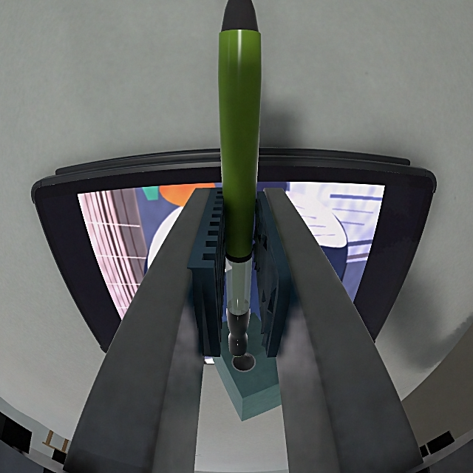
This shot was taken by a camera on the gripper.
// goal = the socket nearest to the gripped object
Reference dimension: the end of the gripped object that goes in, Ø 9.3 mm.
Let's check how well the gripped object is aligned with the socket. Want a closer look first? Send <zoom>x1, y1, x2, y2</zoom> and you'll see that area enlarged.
<zoom>180, 280, 280, 380</zoom>
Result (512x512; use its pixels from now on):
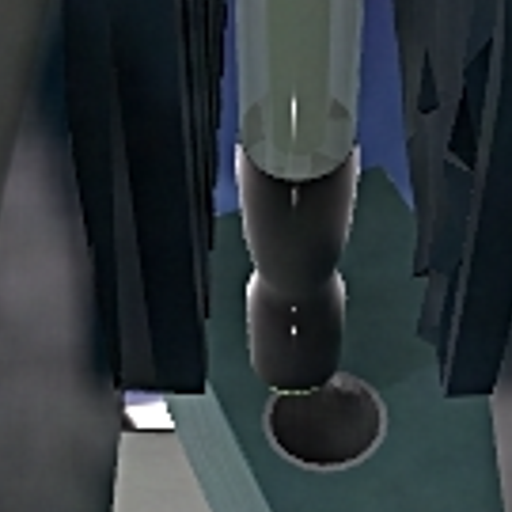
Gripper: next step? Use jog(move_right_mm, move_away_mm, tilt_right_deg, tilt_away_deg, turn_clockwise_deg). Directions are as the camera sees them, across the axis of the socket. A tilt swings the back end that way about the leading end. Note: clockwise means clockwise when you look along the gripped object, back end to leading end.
jog(3.3, -2.6, 0, 8, 0)
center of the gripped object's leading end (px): (295, 359)
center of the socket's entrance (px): (325, 419)
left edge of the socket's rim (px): (269, 418)
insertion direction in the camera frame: [0.00, 0.88, 0.48]
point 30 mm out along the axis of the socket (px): (331, 248)
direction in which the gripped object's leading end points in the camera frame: [0.00, 0.80, 0.60]
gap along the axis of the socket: 8.0 mm
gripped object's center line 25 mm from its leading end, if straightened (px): (295, 205)
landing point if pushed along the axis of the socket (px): (295, 398)
